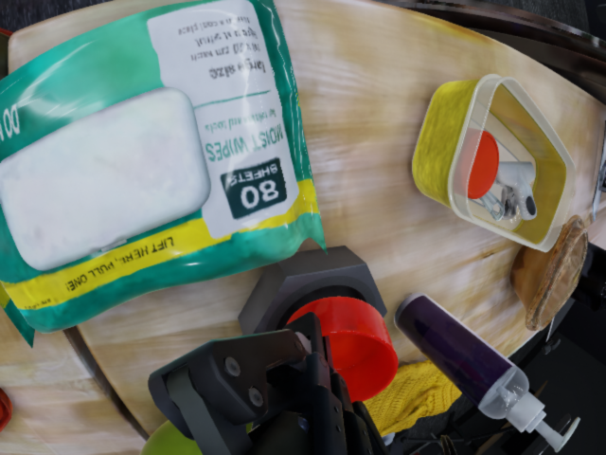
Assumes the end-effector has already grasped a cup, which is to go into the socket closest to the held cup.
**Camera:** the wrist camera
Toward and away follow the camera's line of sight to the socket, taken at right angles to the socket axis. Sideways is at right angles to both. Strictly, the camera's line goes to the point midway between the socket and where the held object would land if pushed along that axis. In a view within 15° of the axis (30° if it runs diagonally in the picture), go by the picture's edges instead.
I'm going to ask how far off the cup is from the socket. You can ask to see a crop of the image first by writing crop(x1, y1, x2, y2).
crop(230, 230, 420, 420)
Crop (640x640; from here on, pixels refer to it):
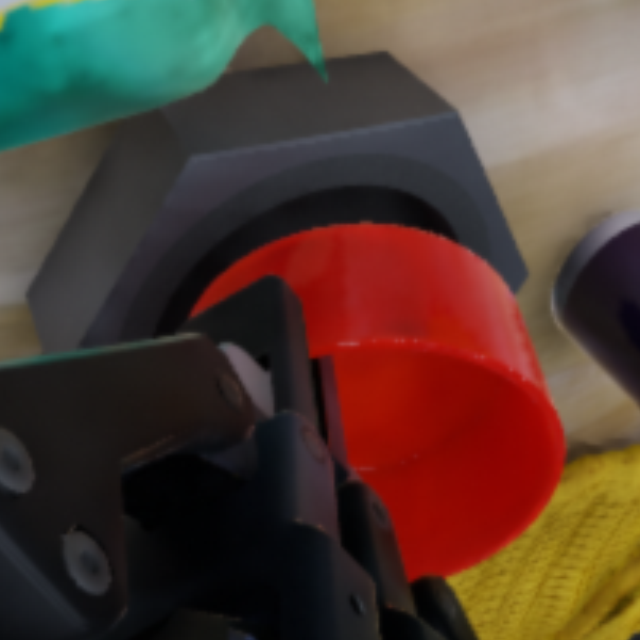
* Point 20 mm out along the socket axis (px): (354, 390)
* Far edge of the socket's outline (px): (375, 417)
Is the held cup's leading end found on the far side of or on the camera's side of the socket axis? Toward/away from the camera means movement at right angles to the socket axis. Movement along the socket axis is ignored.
Camera's side
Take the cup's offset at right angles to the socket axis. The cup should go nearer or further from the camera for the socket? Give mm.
Further, 8.0 mm.
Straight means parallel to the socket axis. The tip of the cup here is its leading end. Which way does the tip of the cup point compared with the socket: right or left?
Right
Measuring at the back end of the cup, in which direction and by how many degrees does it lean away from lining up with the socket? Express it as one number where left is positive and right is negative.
+20°
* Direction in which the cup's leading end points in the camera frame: [0.02, -0.38, 0.93]
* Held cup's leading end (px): (352, 357)
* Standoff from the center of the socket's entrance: 18.9 mm
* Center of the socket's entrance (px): (315, 333)
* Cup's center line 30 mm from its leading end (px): (363, 466)
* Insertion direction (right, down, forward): [-0.36, -0.34, 0.87]
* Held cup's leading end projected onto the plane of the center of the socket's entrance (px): (314, 304)
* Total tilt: 22°
